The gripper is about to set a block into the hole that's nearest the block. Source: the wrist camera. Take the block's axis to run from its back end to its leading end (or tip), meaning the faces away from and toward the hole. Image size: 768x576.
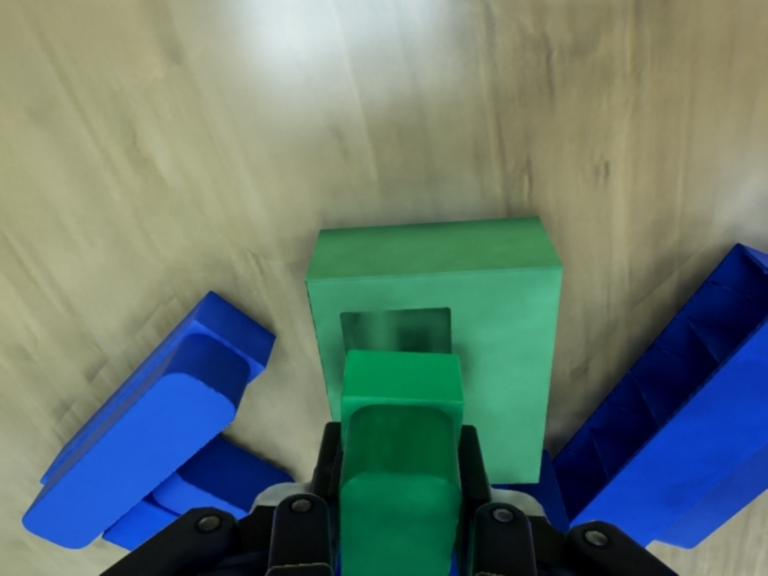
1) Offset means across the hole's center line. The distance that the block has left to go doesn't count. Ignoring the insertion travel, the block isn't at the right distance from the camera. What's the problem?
It's too far from the camera.
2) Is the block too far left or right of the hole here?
left
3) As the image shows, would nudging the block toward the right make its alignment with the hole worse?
No
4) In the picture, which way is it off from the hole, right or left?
left
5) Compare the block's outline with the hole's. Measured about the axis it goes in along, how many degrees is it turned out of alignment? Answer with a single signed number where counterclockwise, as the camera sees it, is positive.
-6.5 degrees
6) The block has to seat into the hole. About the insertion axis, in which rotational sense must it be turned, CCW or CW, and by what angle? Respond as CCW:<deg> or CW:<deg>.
CCW:6.5
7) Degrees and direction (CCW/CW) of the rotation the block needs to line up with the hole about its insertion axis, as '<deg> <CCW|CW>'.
6.5 CCW
